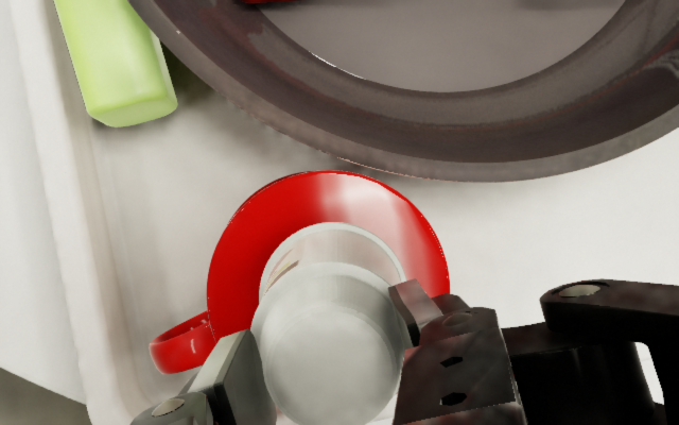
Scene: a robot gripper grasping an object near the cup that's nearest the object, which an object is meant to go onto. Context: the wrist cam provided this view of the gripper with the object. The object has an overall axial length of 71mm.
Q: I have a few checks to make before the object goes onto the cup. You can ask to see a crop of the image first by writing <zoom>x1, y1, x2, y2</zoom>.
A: <zoom>150, 35, 540, 425</zoom>
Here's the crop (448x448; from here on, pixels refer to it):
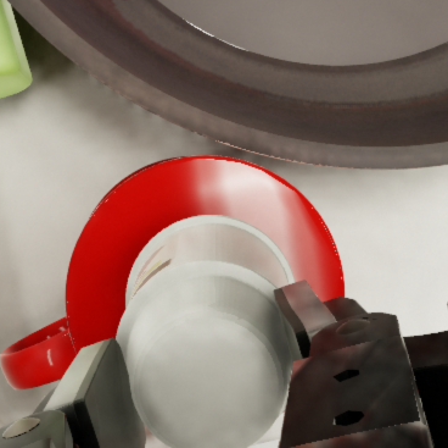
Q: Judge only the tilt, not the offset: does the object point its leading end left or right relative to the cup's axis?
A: Right
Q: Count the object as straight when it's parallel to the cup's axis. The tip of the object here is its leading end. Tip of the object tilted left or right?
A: Right
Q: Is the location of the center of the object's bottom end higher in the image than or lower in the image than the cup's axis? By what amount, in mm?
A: Higher, 0.3 mm
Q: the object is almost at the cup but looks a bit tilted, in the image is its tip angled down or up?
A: its tip is angled up.
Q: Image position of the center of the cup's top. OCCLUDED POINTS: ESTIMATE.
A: (208, 296)
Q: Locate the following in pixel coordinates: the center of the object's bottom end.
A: (211, 299)
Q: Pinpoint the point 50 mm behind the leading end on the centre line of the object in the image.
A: (209, 352)
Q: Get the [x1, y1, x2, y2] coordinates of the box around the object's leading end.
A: [126, 214, 296, 381]
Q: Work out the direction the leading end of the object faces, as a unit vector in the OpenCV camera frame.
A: [0.00, -0.09, 1.00]
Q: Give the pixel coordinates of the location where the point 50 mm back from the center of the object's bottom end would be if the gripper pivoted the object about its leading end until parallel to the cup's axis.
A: (233, 328)
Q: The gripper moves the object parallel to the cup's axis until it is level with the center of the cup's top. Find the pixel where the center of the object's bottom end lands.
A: (208, 295)
